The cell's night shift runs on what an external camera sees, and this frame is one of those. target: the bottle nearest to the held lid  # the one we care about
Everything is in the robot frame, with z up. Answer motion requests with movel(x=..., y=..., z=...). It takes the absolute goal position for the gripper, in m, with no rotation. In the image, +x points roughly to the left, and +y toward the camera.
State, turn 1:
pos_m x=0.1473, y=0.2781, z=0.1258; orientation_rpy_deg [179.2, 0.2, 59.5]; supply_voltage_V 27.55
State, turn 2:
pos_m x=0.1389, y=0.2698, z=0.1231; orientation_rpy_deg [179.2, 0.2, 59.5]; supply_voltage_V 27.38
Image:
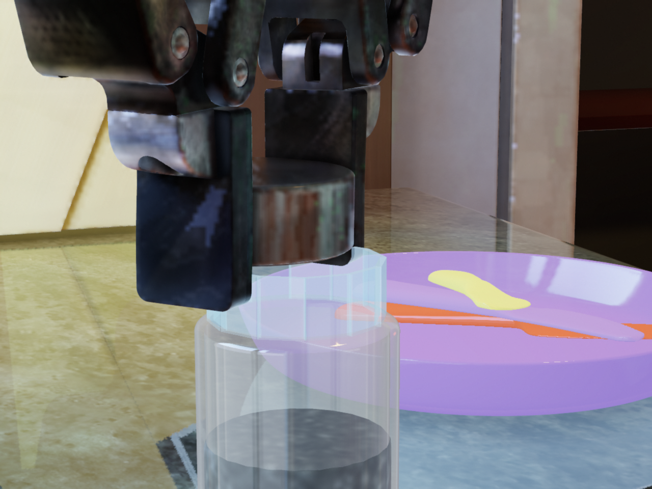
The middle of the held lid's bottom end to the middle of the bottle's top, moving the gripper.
movel(x=0.1292, y=0.2712, z=0.1204)
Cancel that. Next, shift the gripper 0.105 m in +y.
movel(x=0.1389, y=0.3748, z=0.1231)
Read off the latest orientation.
[179.2, 0.2, 59.5]
